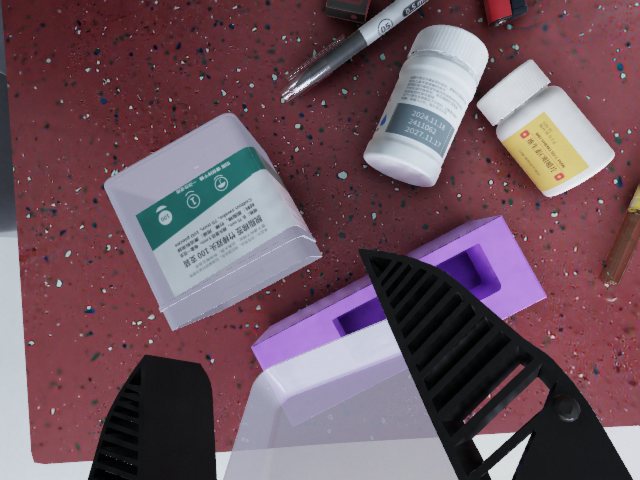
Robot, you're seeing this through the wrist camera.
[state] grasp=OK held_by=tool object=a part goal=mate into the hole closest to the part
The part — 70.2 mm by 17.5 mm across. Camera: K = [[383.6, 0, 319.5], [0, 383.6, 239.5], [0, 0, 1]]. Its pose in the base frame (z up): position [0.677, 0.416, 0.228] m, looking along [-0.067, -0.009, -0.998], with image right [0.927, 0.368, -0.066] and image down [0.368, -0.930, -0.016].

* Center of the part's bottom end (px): [344, 356]
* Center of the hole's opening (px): [416, 304]
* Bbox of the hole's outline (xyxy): [331, 242, 504, 364]
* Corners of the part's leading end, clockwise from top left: [263, 368], [412, 307], [432, 342], [287, 397]
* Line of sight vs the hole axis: 13°
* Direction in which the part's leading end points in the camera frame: [0.08, -0.43, 0.90]
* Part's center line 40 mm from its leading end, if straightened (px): [344, 398]
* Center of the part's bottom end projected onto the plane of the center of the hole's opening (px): [344, 335]
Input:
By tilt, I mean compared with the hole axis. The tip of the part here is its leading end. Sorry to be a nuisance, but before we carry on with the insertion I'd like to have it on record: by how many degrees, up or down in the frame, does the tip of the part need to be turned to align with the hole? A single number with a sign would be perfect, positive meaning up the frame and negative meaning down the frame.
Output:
-26°
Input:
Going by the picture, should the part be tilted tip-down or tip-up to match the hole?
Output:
tip-down
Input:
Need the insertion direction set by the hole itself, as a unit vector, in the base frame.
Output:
[0.00, 0.00, -1.00]
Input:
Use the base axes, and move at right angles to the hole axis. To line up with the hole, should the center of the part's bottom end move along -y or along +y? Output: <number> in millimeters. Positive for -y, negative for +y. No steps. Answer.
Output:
-25.8
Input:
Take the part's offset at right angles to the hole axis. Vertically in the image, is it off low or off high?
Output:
Low
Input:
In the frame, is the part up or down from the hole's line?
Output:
It's down from the line in the frame.
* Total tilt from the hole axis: 26°
